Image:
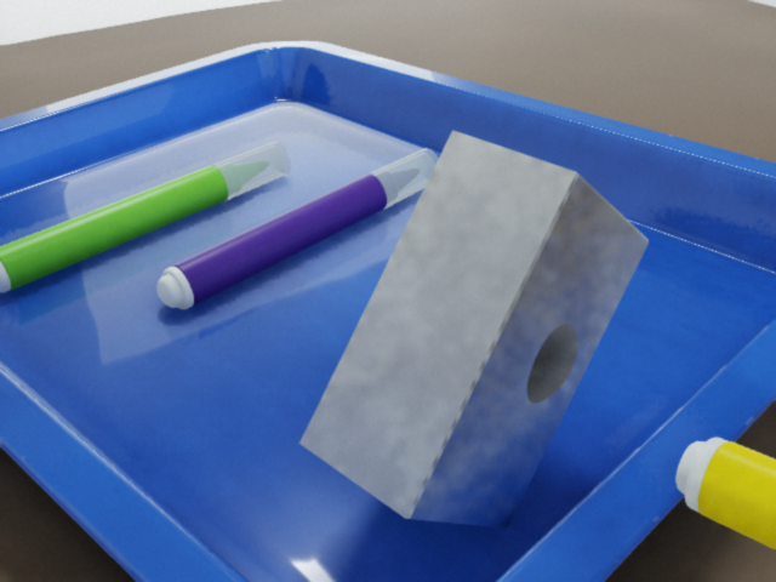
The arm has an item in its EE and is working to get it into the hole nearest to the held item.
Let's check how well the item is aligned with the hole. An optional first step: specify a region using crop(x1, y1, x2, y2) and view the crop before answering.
crop(326, 132, 776, 582)
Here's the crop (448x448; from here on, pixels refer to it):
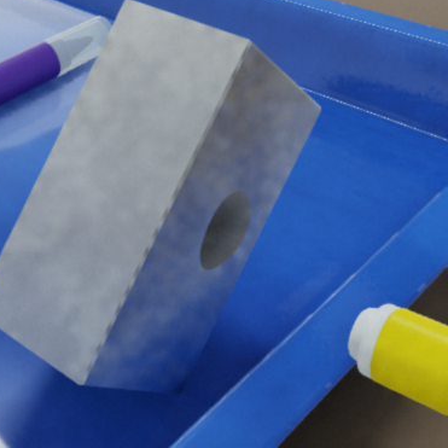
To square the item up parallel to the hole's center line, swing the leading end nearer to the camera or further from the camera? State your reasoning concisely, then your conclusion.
If it were straight, the item would be seen about 74° from end-on
It's seen about 68° from end-on
Its back end leans 74 - 68 = 6° nearer to the camera, so its leading end points further from the camera
=> Nearer
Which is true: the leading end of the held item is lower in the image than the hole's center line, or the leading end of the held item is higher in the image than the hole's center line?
Lower
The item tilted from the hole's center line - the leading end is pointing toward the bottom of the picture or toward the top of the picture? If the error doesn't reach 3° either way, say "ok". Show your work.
Leading end at (359, 330)
10 mm back along its center line: (406, 351)
If it were straight, that would be at (406, 355)
The difference has a component of 3.5 px toward the top of the picture
At about 5.12 px/mm, that's 3.5 / 5.12 = 0.7 mm
Its back end leans asin(0.7 / 10) = 4° that way, so its leading end points toward the bottom of the picture
=> Down
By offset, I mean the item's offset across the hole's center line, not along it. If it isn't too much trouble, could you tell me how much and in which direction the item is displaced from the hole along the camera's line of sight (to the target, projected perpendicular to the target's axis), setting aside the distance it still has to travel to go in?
3.4 mm toward the camera
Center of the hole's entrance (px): (226, 231)
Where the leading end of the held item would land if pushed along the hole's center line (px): (208, 251)
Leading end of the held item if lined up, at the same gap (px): (377, 306)
